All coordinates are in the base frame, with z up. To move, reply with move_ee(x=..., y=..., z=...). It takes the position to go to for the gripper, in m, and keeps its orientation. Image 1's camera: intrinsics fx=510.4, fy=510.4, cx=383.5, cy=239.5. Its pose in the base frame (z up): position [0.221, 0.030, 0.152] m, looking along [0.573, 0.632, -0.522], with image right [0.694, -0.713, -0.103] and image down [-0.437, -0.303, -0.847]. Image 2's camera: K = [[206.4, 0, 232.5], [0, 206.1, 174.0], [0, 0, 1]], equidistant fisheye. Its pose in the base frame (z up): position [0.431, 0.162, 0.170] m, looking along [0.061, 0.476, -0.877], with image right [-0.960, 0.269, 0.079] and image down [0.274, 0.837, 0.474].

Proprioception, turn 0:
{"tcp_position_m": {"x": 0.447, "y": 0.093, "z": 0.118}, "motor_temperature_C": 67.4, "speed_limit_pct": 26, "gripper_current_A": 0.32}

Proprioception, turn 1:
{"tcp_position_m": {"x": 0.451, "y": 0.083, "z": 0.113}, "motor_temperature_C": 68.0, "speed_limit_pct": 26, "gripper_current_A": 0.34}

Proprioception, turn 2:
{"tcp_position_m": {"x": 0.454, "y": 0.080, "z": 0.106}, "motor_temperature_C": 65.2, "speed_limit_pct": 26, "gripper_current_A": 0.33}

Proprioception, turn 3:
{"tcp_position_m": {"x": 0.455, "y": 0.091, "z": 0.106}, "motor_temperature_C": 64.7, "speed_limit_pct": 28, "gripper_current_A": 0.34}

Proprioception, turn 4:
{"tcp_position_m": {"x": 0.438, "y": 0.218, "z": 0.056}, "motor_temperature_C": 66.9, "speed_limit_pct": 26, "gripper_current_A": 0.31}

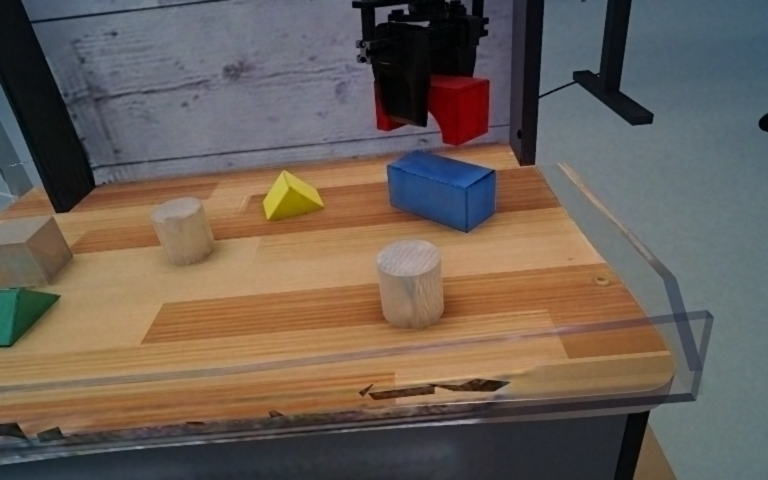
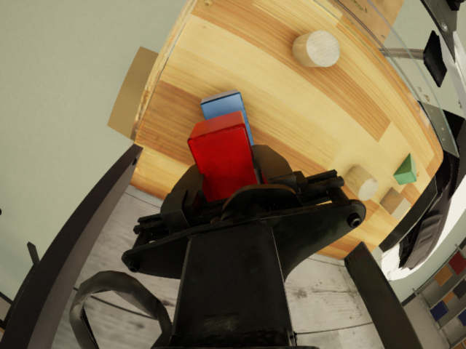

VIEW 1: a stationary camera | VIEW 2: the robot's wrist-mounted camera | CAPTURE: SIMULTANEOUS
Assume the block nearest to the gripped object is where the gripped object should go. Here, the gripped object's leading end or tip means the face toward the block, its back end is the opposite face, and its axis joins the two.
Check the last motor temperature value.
66.9 C

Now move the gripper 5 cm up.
move_ee(x=0.438, y=0.218, z=0.106)
